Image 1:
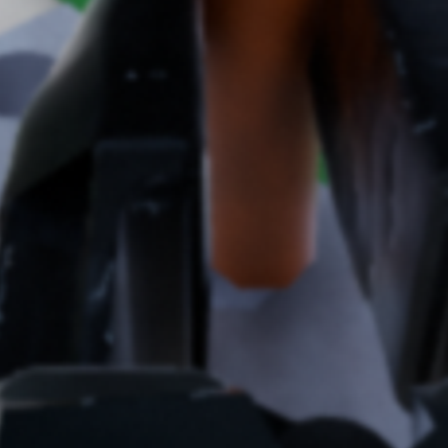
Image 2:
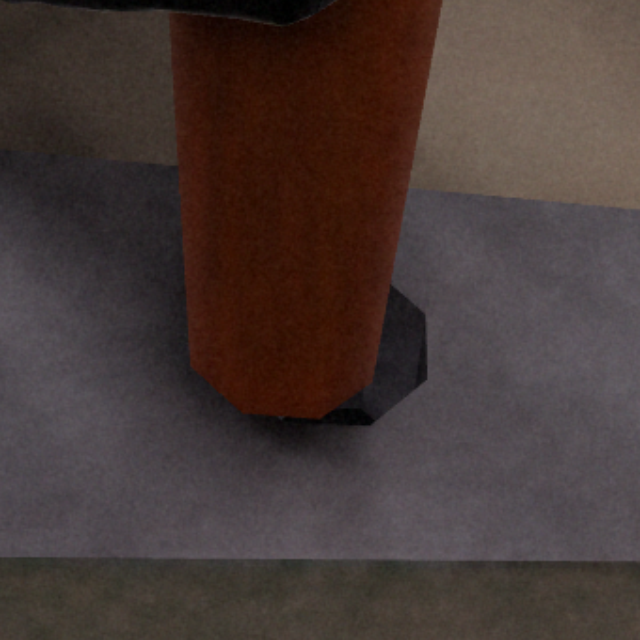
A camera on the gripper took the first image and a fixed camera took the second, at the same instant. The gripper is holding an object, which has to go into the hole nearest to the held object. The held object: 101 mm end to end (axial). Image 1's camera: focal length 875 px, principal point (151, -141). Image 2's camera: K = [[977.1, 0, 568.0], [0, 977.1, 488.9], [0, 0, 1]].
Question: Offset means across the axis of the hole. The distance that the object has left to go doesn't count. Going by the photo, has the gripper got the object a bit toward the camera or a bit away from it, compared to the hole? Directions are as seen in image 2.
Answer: A bit toward the camera, 2.8 mm.

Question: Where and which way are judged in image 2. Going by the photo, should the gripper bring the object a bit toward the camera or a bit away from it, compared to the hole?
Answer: A bit away from the camera, 2.8 mm.

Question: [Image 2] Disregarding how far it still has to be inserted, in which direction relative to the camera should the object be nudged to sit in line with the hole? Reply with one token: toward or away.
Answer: away

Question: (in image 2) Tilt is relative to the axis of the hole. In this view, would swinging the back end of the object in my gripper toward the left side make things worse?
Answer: No

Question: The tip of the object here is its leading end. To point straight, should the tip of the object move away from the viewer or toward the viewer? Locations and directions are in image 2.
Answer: away

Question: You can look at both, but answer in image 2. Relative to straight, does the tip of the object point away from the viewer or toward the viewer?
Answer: toward

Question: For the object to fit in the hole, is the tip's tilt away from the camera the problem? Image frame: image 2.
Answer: No

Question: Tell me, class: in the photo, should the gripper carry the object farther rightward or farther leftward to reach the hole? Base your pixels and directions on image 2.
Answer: It should carry it farther rightward.

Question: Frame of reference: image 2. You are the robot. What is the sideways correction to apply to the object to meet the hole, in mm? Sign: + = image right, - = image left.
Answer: +3.9 mm

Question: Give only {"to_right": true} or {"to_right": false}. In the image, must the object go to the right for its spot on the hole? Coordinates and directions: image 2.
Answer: {"to_right": true}
